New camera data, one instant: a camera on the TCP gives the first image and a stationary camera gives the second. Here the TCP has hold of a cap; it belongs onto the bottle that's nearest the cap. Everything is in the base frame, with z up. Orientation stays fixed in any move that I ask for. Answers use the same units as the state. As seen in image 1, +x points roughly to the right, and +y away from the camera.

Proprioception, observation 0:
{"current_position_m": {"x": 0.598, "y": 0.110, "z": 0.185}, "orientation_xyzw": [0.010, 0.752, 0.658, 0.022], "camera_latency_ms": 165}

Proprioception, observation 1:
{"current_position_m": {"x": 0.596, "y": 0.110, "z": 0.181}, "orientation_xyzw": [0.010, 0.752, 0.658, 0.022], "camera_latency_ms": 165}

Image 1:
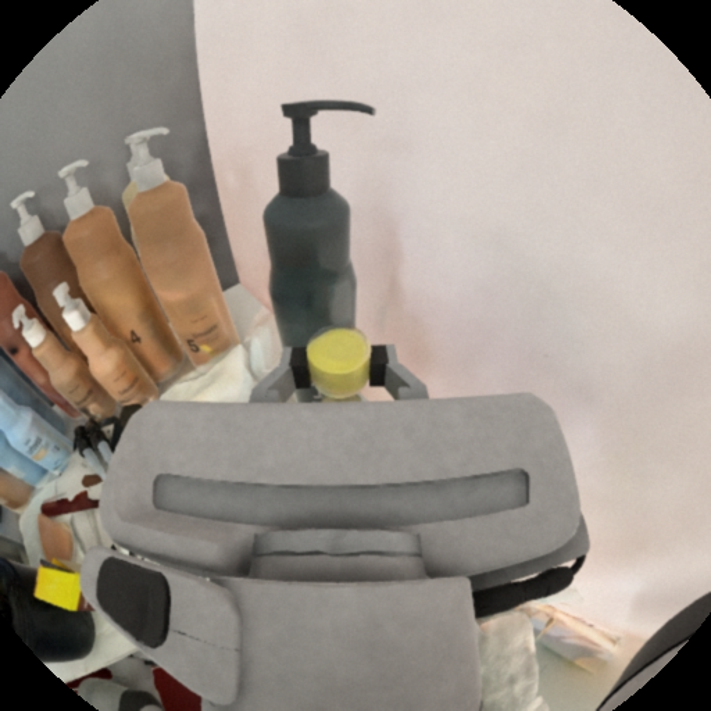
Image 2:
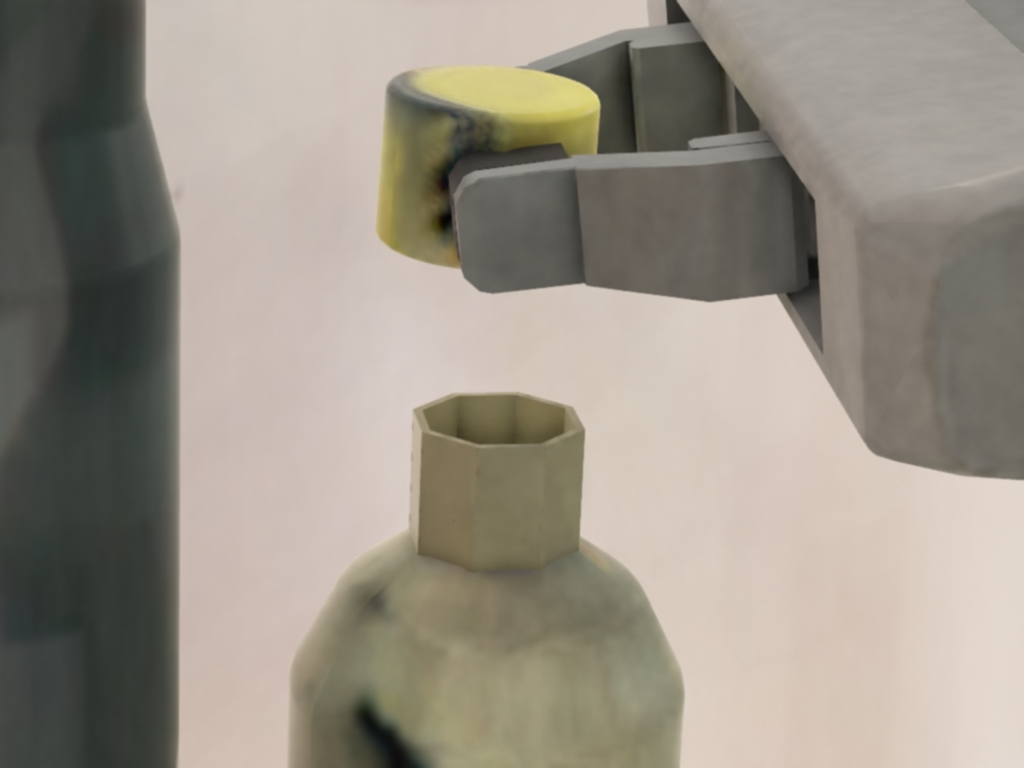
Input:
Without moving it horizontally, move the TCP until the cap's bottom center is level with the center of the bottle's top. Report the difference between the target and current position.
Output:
{"x": 0.000, "y": 0.000, "z": -0.030}
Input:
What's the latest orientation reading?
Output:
[0.010, 0.752, 0.658, 0.022]
